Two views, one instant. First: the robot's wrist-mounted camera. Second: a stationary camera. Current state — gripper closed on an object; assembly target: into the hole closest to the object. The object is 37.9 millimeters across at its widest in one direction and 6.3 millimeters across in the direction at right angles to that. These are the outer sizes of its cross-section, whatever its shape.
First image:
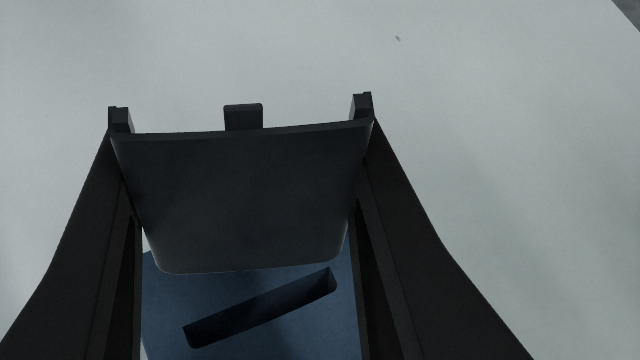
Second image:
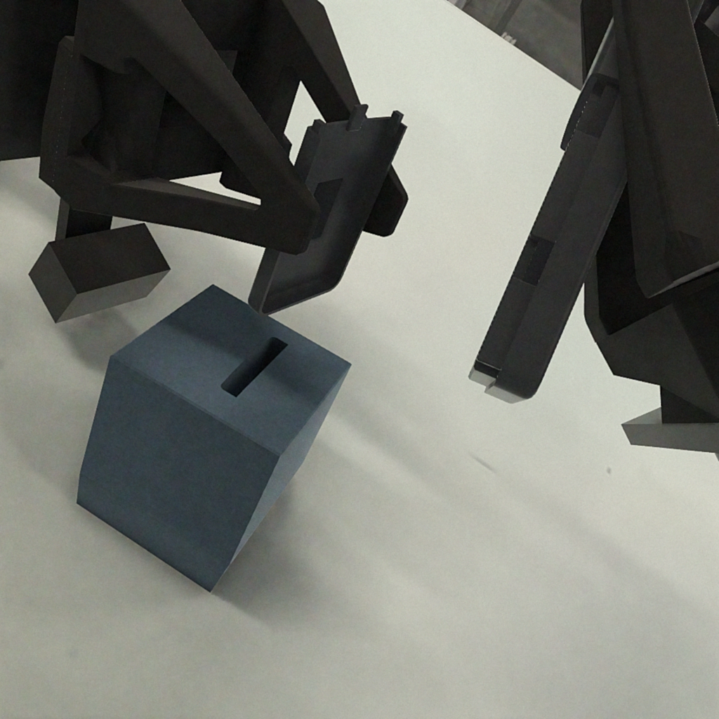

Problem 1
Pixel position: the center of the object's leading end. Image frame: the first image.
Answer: (250, 258)
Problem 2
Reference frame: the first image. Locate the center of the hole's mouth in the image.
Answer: (262, 308)
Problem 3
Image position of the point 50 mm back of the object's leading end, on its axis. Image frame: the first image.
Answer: (244, 142)
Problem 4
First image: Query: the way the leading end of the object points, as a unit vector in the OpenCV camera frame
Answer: [-0.06, 0.44, 0.90]
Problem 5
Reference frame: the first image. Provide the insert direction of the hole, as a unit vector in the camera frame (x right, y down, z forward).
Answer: [-0.01, 0.42, 0.91]
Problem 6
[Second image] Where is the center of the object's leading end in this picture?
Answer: (291, 297)
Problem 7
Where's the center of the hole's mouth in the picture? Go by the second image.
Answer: (255, 364)
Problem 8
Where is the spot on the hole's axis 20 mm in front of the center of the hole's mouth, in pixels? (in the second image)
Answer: (274, 316)
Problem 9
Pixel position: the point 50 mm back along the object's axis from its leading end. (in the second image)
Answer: (348, 151)
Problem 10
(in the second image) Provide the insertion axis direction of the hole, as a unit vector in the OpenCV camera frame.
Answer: [-0.38, 0.75, 0.54]
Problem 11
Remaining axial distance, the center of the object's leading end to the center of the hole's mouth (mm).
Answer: 29.2 mm
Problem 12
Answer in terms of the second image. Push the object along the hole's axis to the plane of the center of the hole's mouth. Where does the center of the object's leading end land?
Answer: (262, 368)
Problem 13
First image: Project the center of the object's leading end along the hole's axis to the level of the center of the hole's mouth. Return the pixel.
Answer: (258, 297)
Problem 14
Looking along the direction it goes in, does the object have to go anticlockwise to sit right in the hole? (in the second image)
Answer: Yes
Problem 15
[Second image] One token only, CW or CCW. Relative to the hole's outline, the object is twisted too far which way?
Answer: CW
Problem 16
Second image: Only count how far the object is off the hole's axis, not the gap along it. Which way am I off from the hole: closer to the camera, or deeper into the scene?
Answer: Closer to the camera.
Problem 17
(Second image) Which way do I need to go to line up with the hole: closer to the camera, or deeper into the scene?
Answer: Deeper into the scene.
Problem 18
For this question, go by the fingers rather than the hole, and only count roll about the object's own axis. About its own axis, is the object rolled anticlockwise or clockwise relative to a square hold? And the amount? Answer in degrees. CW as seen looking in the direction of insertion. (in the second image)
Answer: Anticlockwise, 1°
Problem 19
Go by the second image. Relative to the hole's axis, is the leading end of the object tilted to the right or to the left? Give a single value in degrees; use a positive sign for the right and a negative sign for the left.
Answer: 1
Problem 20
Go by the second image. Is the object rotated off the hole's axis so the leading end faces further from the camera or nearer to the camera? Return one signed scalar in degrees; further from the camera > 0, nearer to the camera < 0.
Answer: 3
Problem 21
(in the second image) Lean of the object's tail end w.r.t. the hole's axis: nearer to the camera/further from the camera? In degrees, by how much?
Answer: Nearer, 3°
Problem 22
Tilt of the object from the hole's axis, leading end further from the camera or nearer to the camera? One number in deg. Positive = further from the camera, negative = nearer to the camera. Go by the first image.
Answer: -1
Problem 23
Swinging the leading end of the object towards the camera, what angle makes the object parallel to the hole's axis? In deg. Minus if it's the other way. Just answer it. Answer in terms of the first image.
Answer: -1
